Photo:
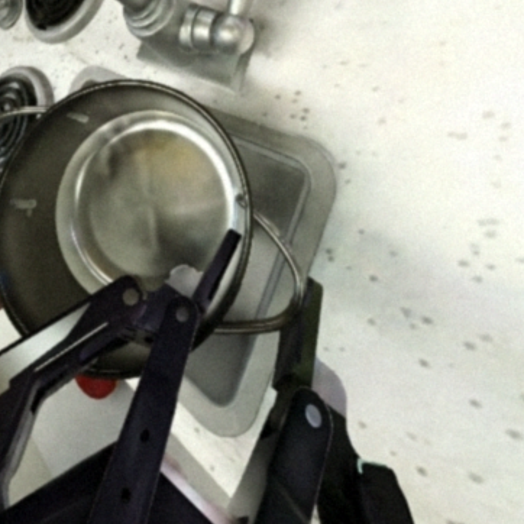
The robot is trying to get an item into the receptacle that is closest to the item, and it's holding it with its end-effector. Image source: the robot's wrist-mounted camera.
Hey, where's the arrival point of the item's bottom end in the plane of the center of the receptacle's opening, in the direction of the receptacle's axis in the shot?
(171, 197)

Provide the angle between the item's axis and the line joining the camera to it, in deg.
18.2°

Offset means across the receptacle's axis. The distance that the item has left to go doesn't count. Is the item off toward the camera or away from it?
toward

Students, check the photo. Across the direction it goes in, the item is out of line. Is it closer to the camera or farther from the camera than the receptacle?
Closer

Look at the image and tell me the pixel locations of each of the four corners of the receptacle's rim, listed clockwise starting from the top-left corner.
(84, 76), (318, 169), (227, 420), (27, 225)

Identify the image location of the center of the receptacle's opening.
(137, 204)

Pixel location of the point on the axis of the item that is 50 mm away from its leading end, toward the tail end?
(120, 206)

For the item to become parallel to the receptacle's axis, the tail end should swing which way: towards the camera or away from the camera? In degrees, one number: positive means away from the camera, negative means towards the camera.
17.7

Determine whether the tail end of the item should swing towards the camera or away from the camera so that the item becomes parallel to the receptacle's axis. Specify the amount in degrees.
away, 17.7°

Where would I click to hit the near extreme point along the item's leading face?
(228, 186)

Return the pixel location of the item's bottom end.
(151, 201)
